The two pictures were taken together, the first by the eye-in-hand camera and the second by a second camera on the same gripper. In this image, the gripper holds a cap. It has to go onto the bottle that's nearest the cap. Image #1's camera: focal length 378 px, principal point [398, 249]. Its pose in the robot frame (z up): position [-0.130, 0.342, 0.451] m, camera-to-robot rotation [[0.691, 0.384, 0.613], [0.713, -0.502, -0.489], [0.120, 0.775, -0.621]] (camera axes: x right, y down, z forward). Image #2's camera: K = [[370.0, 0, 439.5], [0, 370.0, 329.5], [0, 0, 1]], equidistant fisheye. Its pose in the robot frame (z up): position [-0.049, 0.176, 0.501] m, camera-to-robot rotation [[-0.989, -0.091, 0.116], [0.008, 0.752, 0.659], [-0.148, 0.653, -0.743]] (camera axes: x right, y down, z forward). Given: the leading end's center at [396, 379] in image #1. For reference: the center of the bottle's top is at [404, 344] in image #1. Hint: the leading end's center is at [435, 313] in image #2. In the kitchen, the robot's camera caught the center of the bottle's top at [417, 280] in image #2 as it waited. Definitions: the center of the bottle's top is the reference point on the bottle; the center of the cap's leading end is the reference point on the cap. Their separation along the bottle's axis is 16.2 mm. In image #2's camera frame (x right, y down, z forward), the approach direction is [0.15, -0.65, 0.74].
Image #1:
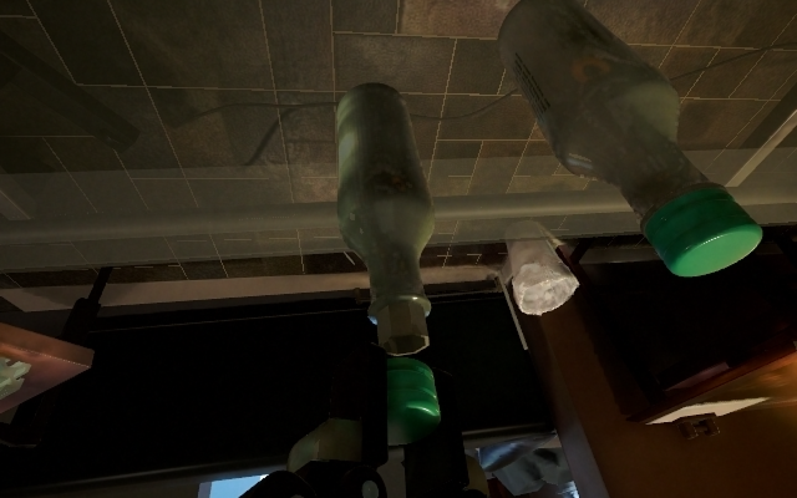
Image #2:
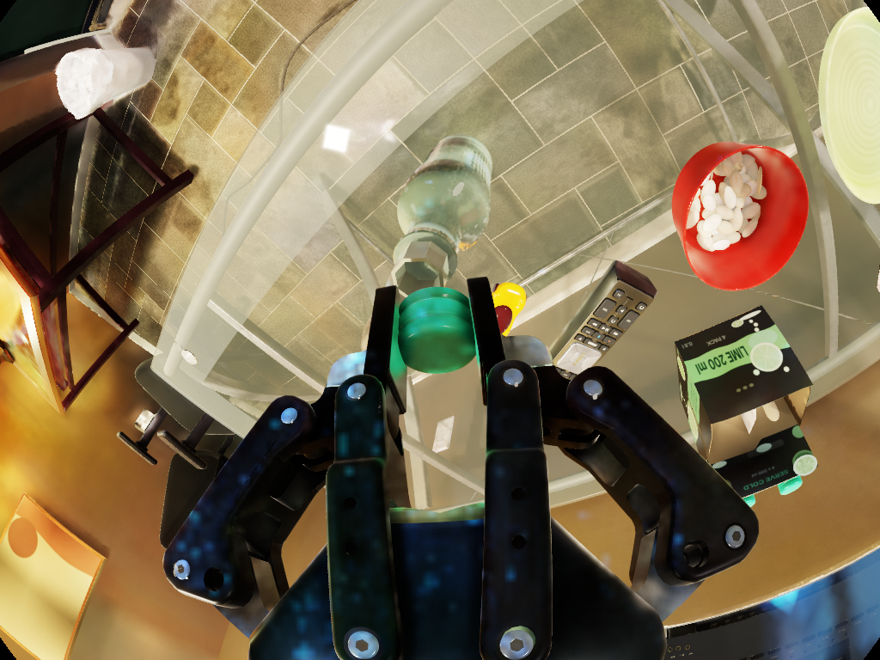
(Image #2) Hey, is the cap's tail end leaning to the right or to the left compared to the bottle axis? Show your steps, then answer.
Leading end at [435, 313]
10 mm back along its center line: [436, 336]
If it were straight, that would be at [431, 333]
The difference has a component of 6.8 px to the right
At about 3.13 px/mm, that's 6.8 / 3.13 = 2.2 mm
Its tail end leans asin(2.2 / 10) = 13° that way, so its leading end points to the left
So: right

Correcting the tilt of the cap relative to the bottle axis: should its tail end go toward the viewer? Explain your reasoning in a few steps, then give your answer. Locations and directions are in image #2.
Leading end at [435, 313]
10 mm back along its center line: [436, 336]
If it were straight, that would be at [431, 333]
The difference has a component of 2.3 px away from the viewer
At about 2.29 px/mm, that's 2.3 / 2.29 = 1.0 mm
Its tail end leans asin(1.0 / 10) = 6° that way, so its leading end points toward the viewer
So: yes
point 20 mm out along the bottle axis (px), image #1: [411, 396]
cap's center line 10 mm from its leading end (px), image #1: [399, 406]
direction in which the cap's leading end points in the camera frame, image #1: [-0.10, -0.61, 0.79]
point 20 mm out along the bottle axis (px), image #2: [406, 313]
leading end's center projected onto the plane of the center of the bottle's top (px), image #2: [442, 286]
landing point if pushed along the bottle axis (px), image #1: [391, 337]
